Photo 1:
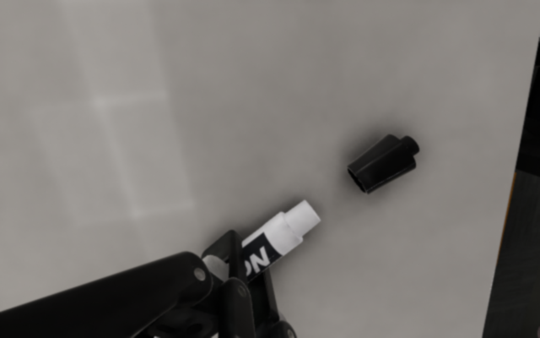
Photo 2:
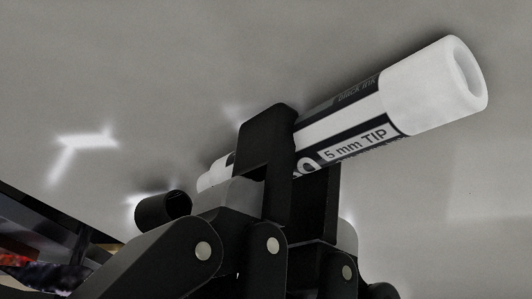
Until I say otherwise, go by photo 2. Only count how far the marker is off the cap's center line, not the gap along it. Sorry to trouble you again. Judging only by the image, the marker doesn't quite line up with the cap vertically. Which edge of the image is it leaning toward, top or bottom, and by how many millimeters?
Top, 2.9 mm
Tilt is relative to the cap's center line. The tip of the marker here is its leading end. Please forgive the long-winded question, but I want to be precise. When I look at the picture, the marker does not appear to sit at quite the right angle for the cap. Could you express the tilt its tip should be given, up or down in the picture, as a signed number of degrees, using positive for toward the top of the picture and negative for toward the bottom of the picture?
+2°
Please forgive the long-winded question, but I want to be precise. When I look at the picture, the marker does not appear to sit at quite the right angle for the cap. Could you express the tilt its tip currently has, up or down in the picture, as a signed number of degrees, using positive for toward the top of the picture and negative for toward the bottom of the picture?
-2°
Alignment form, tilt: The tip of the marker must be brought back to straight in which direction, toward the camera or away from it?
The tip must be brought back 3° toward the camera.
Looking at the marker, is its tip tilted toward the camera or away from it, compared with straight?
away
